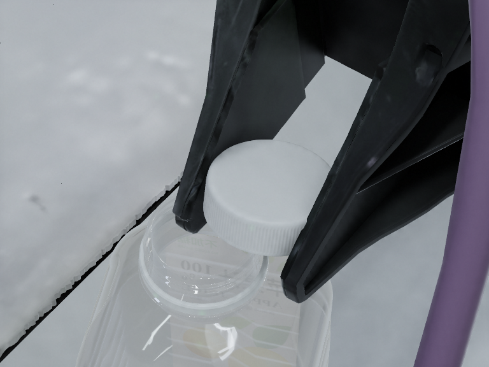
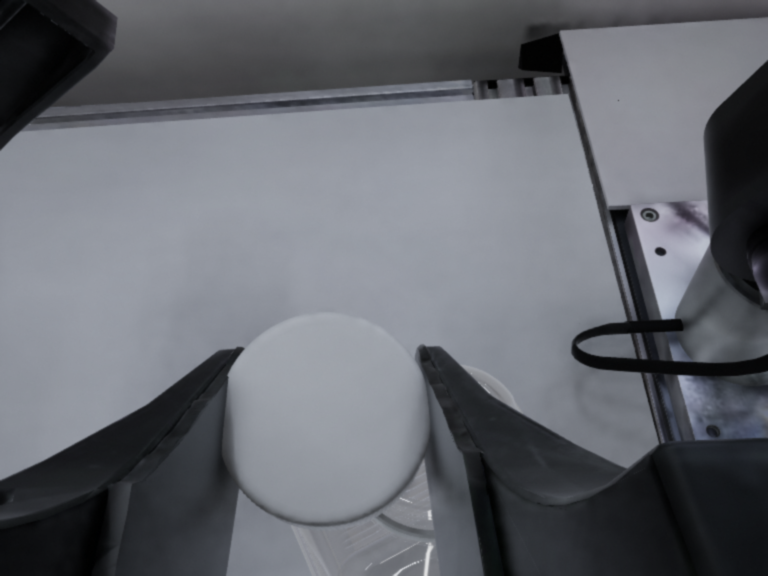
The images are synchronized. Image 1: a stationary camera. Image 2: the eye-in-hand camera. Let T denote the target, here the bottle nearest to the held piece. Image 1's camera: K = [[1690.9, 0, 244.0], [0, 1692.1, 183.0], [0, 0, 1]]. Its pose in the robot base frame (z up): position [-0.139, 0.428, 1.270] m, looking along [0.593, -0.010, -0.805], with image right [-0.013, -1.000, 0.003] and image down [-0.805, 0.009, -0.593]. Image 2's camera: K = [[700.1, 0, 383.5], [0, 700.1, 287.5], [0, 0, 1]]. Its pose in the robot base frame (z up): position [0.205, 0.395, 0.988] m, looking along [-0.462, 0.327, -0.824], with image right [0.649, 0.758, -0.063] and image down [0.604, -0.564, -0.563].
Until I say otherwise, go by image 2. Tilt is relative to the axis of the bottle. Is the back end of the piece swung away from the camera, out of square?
No
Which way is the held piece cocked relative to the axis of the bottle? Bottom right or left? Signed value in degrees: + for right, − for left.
-2.4
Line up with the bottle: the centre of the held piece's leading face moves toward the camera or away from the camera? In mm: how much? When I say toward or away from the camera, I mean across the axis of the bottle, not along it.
away, 4.2 mm
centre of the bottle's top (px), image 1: (202, 232)
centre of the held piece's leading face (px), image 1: (269, 211)
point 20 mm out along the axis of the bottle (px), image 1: (201, 194)
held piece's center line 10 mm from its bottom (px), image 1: (272, 185)
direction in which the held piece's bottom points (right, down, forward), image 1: [-0.09, 0.76, 0.65]
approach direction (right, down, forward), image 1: [0.00, 0.59, 0.81]
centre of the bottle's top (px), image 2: (430, 429)
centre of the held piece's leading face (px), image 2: (328, 424)
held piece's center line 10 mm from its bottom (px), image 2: (324, 414)
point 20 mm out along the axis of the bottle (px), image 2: (429, 390)
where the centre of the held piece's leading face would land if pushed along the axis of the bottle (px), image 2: (340, 463)
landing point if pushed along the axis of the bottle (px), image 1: (268, 251)
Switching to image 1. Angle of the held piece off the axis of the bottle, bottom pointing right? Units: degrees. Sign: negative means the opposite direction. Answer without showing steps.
-5.0
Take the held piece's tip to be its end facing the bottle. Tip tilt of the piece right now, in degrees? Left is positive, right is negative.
+5.0°
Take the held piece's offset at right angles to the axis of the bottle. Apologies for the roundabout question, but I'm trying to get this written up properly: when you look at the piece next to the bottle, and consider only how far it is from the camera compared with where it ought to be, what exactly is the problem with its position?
It's too close to the camera
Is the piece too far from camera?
No
